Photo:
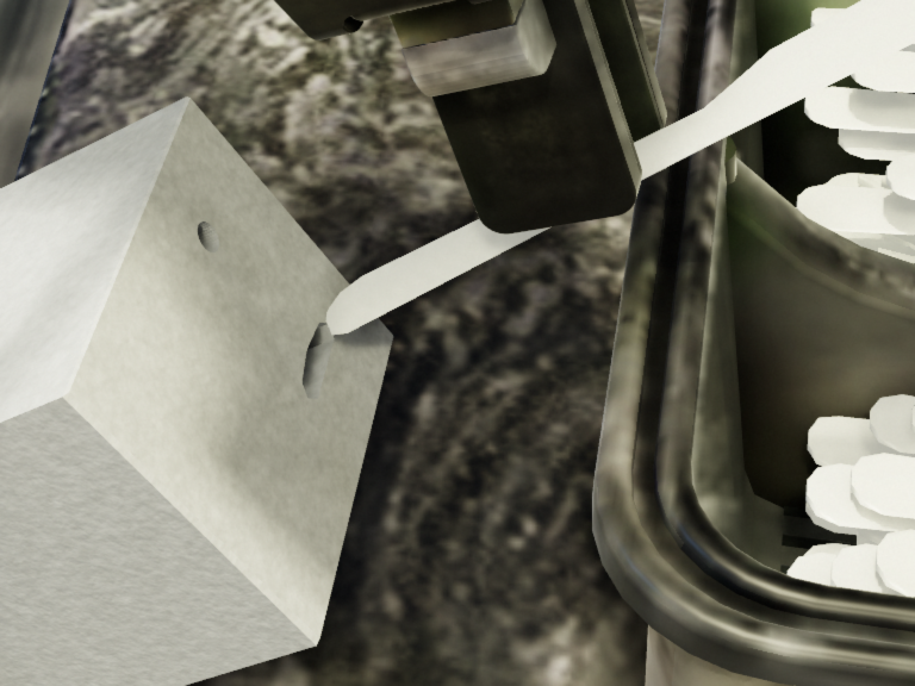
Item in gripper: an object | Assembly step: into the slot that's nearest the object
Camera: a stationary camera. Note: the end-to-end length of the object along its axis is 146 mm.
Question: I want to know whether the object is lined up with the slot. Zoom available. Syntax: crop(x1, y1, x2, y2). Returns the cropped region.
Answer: crop(250, 170, 600, 520)
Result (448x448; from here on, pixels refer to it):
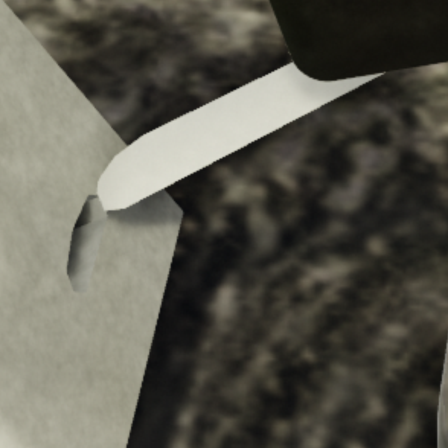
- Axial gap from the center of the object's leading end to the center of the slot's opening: 0.4 mm

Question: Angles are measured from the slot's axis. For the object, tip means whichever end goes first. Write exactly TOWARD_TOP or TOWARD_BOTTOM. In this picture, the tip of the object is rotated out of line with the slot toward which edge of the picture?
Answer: TOWARD_BOTTOM

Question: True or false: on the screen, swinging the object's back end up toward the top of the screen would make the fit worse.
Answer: True
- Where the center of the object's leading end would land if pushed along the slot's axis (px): [98, 188]

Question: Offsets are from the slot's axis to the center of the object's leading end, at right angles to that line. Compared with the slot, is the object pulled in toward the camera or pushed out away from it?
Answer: Pushed out

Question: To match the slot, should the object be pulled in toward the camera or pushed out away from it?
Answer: Pulled in
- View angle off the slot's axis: 58°
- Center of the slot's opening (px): [85, 240]
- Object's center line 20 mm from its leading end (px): [230, 119]

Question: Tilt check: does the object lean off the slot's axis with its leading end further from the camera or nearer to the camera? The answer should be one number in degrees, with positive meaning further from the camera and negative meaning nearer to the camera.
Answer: 1
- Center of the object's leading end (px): [101, 187]
